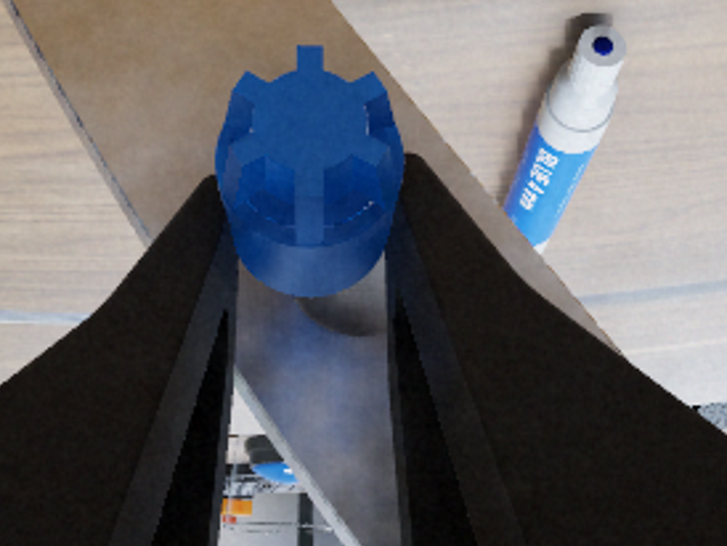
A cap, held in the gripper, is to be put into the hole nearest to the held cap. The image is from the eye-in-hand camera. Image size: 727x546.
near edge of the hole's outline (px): (359, 336)
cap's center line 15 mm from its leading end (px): (309, 174)
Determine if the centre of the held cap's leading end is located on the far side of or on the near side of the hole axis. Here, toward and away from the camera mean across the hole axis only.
near side
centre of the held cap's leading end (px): (309, 222)
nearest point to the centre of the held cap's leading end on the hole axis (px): (365, 208)
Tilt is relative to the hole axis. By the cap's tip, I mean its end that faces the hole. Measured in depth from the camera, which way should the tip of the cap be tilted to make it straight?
Toward the camera
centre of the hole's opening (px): (360, 265)
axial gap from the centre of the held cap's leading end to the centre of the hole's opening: 19.8 mm
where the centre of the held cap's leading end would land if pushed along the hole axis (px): (312, 278)
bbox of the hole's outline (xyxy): [285, 197, 435, 336]
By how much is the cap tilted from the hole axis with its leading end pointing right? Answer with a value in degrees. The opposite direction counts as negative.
-0.9
